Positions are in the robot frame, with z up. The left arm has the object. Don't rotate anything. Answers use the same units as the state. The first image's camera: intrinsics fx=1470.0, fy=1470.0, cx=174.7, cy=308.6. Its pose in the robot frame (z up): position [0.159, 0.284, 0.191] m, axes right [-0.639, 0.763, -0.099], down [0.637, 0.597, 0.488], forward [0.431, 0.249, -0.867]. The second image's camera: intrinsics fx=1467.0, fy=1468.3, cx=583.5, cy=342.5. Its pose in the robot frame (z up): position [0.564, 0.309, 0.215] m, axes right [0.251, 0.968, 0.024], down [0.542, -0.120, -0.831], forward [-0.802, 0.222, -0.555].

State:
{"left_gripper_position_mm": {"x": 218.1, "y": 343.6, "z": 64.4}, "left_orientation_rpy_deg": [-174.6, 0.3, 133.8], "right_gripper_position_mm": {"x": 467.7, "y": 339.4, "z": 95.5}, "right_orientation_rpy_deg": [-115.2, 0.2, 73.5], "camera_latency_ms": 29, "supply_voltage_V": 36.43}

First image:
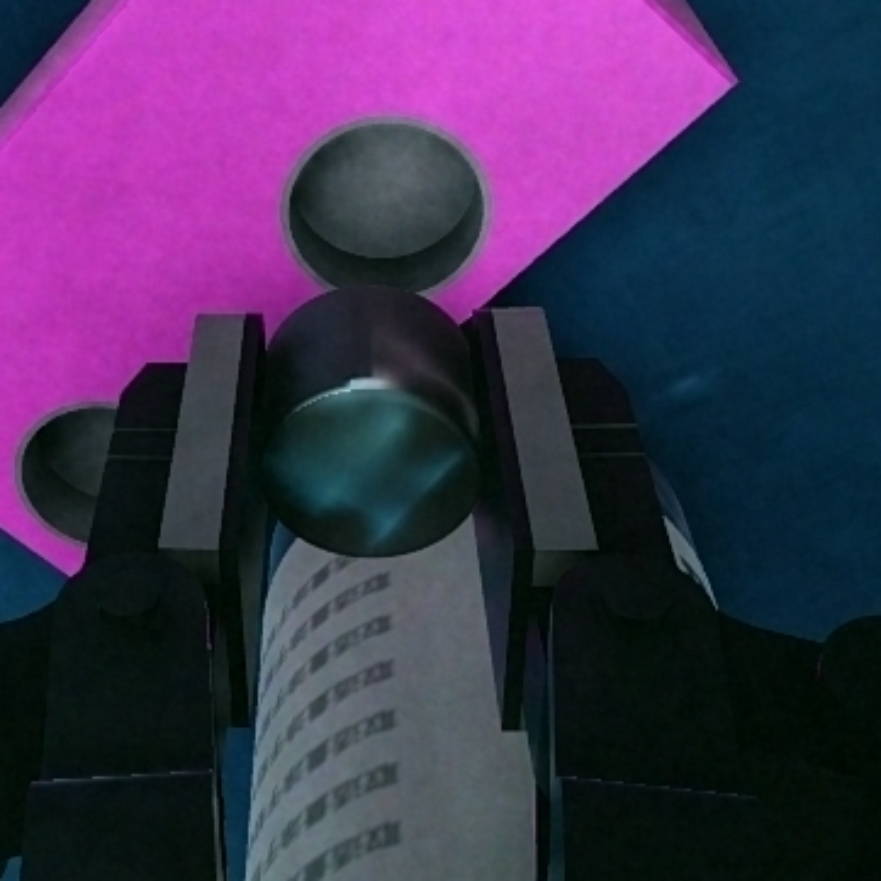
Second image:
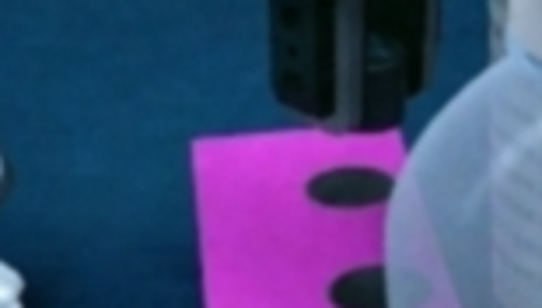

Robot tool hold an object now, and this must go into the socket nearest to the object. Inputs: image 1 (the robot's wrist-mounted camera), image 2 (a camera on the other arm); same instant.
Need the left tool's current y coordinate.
343.6 mm

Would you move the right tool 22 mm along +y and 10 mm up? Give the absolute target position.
{"x": 467.7, "y": 361.4, "z": 105.5}

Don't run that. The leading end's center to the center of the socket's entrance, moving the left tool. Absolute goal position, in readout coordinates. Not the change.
{"x": 211.1, "y": 340.3, "z": 40.4}
